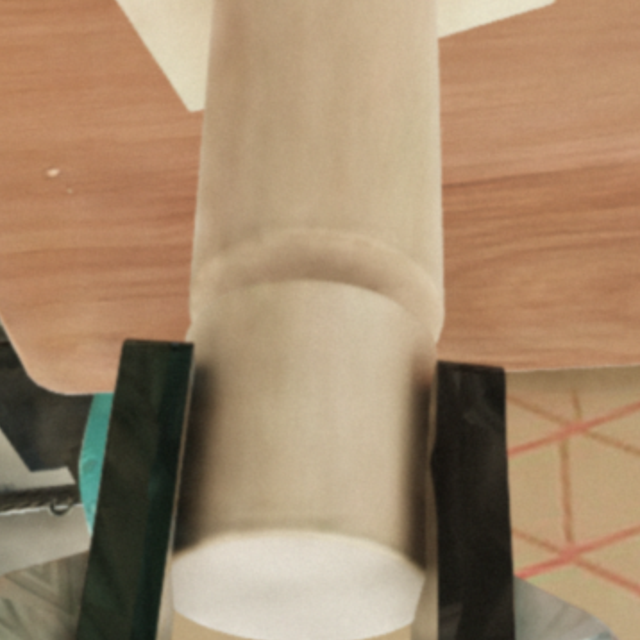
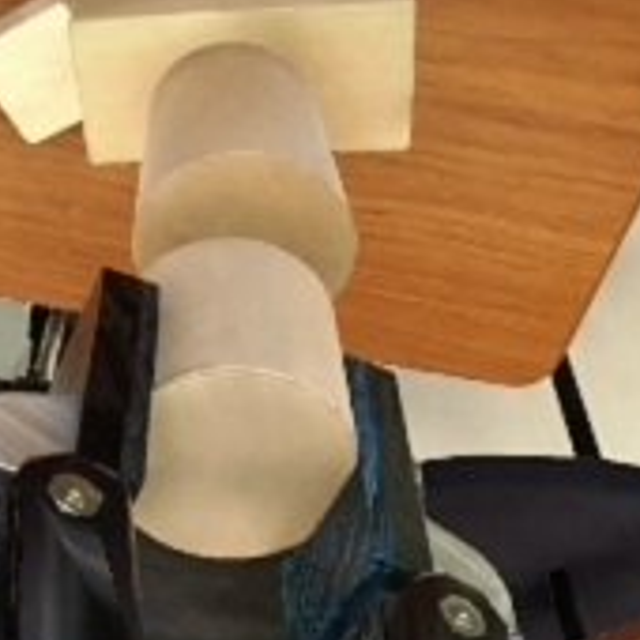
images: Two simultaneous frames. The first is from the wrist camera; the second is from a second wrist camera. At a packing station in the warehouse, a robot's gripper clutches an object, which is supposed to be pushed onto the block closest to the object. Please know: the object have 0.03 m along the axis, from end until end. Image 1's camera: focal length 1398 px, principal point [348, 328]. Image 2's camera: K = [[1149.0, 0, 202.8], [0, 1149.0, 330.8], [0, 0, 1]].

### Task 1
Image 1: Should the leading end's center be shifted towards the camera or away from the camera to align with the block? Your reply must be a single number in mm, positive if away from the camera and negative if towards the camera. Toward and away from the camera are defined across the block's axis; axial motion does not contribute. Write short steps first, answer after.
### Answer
Image 1: leading end at [311, 349], block at [316, 319]
Image 2: leading end at [227, 327], block at [243, 252]
Let g be the gap along the axis, d the offset away from image 1's camera, and s the offset to the right in image 1
s ≈ -0.3 mm
In image 1 it looks 3.5 mm out along the axis: 0.77 g + 0.64 d = 3.5
In image 2 it looks 10.2 mm out along the axis: 0.56 g - 0.77 d - 0.31 s = 10.2
Solving: g = 9.6 mm, d = -6.1 mm
=> 6.1
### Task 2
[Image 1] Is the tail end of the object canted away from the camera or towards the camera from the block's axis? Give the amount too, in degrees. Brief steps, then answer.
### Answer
Leading end at [311, 349]
30 mm back along its center line: [295, 594]
If it were straight, that would be at [297, 582]
The difference has a component of 13.4 px away from the camera
At about 4.81 px/mm, that's 13.4 / 4.81 = 2.8 mm
Its tail end leans asin(2.8 / 30) = 5° that way, so its leading end points towards the camera
=> Away, 5°
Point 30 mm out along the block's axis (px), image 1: [303, 530]
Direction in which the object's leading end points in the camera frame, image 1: [0.04, -0.83, 0.56]
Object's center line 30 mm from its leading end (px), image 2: [232, 471]
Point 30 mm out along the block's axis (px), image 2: [240, 395]
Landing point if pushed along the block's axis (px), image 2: [229, 285]
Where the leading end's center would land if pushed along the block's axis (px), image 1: [315, 286]
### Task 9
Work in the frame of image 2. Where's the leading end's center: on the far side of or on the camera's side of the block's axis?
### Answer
Far side
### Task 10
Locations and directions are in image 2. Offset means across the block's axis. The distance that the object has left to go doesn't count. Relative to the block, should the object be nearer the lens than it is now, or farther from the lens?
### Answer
Nearer
